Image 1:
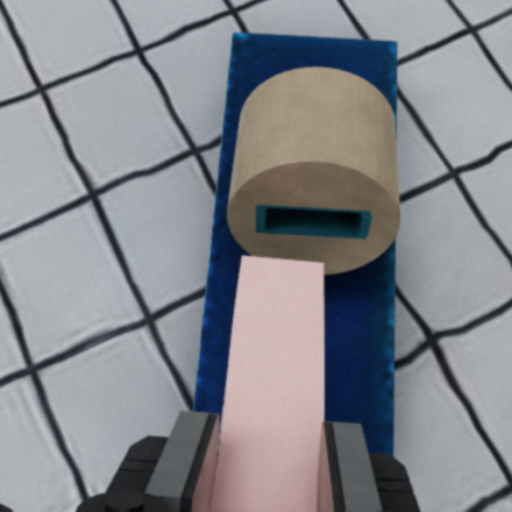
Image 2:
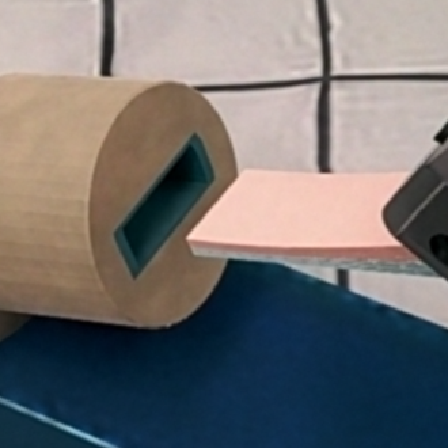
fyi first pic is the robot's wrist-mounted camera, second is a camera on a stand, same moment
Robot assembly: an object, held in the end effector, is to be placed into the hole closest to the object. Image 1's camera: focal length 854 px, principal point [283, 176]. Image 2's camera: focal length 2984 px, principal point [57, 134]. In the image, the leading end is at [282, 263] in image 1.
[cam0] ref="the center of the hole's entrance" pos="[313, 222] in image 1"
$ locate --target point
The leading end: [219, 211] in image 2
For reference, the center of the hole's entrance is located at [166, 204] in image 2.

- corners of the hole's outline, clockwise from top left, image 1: [265, 207], [362, 213], [359, 236], [264, 230]
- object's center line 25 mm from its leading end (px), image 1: [276, 353]
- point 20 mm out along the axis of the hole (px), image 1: [310, 286]
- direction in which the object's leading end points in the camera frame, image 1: [0.05, -0.66, 0.75]
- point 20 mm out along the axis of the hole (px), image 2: [259, 213]
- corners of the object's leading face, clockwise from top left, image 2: [243, 168], [251, 185], [194, 255], [185, 238]
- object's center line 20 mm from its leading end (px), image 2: [314, 214]
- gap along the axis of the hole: 18.1 mm
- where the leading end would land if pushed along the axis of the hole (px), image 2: [134, 204]
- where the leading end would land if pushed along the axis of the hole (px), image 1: [287, 205]
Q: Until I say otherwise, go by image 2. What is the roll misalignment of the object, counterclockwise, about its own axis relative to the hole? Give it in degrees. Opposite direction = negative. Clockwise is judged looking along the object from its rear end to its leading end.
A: -1
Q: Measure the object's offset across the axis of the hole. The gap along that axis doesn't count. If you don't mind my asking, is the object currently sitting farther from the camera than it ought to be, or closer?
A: closer
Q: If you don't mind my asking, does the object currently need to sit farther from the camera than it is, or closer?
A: farther
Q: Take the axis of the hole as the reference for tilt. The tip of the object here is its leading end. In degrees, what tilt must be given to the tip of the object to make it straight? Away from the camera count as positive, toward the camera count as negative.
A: -3°
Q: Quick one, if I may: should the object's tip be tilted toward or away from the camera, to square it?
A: Toward
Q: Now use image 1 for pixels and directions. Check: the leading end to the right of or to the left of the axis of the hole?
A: left
